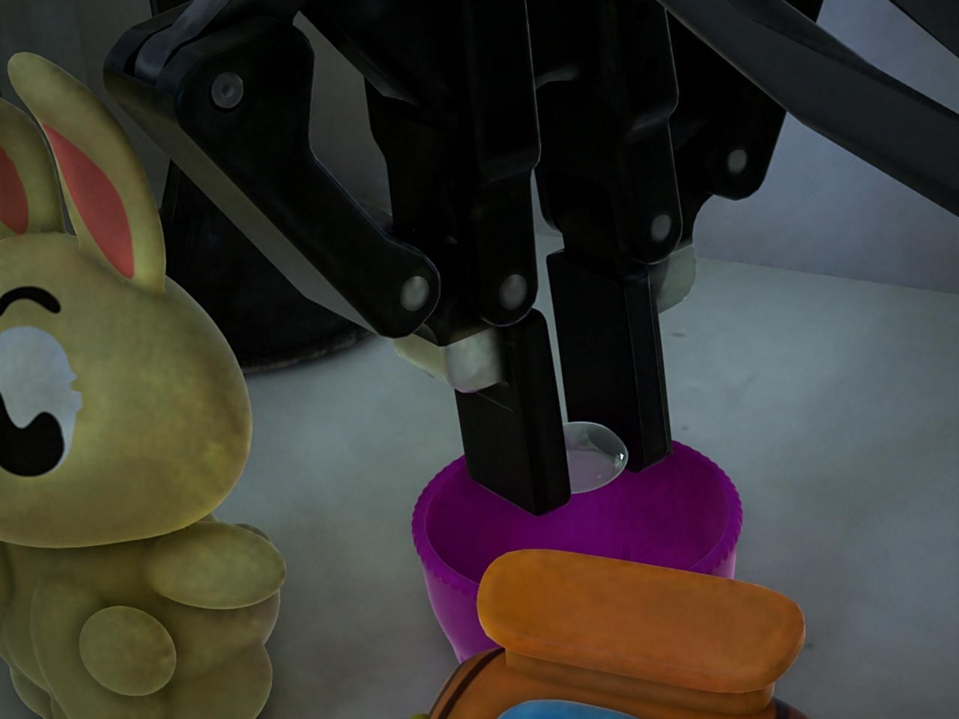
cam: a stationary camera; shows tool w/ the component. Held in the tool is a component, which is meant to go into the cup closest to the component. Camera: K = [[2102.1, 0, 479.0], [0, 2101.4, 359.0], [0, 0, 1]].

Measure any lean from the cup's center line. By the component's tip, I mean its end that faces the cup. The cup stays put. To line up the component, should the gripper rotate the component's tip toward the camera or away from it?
Rotate the tip 2° away from the camera.
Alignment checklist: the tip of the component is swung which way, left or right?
right
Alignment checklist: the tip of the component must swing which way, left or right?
left
